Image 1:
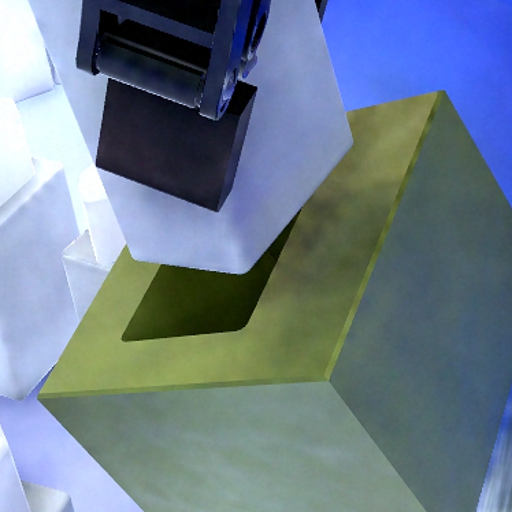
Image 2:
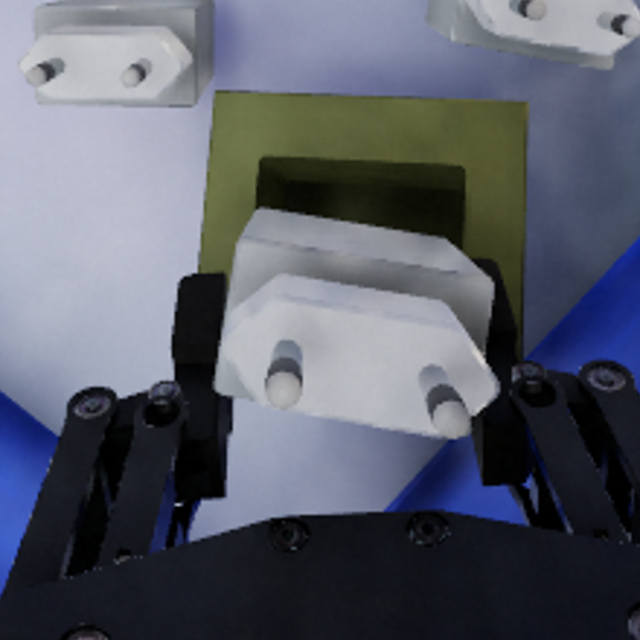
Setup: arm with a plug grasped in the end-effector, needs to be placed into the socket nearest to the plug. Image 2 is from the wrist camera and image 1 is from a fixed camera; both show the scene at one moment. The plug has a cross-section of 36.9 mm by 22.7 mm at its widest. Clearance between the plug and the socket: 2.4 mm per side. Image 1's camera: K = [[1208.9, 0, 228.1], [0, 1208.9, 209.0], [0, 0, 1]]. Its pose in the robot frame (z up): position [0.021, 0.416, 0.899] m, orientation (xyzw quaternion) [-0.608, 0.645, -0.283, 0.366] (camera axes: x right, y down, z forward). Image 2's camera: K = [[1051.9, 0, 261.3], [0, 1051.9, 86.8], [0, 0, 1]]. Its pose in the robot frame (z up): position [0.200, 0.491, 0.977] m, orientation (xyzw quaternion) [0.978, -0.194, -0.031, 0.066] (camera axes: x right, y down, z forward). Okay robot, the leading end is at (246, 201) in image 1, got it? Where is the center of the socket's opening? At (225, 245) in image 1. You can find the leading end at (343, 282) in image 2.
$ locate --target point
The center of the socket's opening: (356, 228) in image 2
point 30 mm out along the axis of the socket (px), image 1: (129, 117)
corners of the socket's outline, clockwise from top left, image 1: (209, 175), (328, 151), (244, 330), (117, 342)
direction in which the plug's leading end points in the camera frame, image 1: [0.28, 0.81, 0.51]
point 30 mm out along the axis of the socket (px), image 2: (338, 209)
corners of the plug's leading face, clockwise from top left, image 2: (255, 206), (450, 238), (431, 359), (235, 326)
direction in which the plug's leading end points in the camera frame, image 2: [0.05, 0.03, 1.00]
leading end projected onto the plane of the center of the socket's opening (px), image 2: (348, 285)
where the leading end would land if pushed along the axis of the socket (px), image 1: (275, 241)
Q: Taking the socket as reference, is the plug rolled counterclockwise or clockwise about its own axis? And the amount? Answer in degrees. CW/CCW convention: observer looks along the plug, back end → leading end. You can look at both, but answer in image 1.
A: 6 deg clockwise
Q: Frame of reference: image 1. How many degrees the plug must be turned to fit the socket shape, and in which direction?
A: 6° counterclockwise
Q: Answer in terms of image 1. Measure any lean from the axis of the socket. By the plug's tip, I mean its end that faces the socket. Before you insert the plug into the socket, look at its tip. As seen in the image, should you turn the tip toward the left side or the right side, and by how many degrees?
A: The right side, 15 degrees
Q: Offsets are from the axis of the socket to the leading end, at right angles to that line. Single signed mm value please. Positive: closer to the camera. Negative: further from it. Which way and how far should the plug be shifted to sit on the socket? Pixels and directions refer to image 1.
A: -8.6
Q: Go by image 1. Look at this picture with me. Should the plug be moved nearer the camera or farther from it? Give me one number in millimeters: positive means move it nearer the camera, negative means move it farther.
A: -8.6 mm
